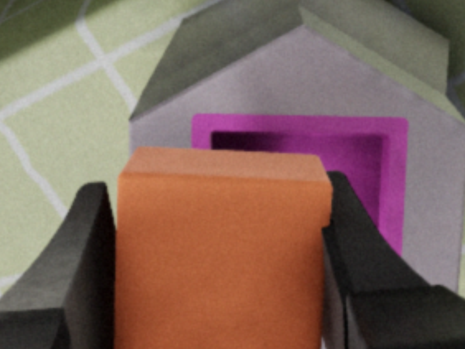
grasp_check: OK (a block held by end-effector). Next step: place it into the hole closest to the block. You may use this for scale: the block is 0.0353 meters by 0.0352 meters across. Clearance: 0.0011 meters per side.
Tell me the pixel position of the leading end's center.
[224, 239]
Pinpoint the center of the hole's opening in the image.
[297, 219]
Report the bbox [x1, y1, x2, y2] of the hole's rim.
[208, 130, 391, 303]
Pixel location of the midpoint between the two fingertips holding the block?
[220, 229]
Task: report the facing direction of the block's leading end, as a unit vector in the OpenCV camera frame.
[-0.04, -0.23, 0.97]
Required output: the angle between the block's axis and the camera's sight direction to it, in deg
12°
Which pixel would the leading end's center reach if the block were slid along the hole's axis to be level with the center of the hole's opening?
[226, 211]
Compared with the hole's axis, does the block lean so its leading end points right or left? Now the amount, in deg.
Left, 1°
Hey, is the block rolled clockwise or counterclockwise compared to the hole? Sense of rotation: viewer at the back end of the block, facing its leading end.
Clockwise
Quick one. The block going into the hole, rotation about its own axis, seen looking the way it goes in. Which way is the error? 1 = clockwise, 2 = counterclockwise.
1
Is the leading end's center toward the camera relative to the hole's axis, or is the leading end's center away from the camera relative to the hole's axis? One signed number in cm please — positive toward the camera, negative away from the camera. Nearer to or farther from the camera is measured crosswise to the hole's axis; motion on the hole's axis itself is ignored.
0.2
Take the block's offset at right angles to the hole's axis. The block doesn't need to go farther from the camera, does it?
Yes, it does.
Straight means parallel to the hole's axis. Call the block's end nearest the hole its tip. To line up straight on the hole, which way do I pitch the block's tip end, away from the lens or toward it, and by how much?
Toward the lens, 6°
